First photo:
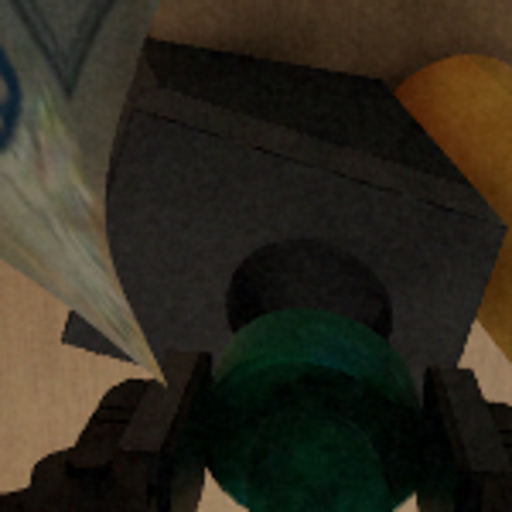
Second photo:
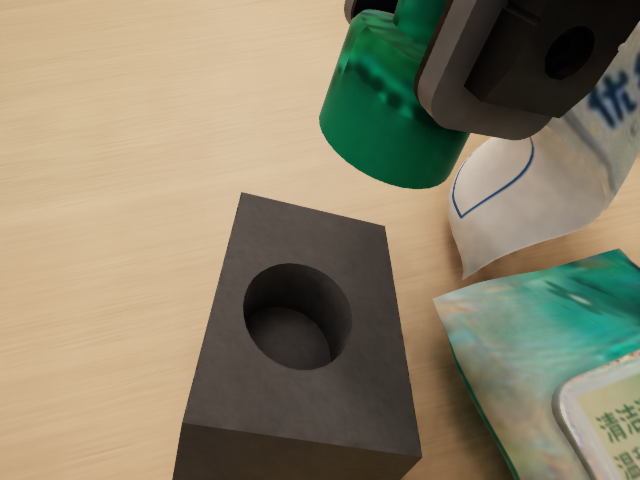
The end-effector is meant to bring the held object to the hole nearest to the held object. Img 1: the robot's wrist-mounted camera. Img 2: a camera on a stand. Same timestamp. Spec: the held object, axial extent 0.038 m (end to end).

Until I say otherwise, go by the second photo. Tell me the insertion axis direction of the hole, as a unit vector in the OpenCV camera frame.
[-0.28, 0.73, 0.62]

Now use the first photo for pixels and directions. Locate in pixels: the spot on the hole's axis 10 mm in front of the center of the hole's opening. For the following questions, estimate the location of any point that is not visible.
(310, 325)

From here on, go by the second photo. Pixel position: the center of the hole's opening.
(299, 311)

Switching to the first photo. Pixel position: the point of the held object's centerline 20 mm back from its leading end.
(317, 448)

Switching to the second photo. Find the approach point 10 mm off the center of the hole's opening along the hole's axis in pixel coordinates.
(308, 287)

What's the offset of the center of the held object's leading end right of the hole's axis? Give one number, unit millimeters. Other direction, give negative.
3.8

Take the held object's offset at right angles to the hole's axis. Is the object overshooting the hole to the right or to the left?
right

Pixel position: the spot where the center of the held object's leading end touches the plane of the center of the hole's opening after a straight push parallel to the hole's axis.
(313, 311)

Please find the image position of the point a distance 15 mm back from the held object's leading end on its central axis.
(414, 70)

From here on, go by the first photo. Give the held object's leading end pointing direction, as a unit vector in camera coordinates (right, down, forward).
[-0.05, -0.15, 0.99]

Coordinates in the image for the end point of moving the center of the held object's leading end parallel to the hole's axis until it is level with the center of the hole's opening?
(313, 292)

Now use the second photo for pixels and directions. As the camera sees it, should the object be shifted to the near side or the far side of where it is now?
the near side

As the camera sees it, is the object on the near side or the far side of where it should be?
the far side

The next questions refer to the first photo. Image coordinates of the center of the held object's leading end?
(316, 394)

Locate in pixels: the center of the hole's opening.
(310, 310)

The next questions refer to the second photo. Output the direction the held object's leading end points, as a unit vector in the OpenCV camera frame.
[-0.27, 0.73, 0.62]

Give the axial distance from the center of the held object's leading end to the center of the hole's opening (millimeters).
56.9

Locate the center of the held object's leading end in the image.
(386, 140)

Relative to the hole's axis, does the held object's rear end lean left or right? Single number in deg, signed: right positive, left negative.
0
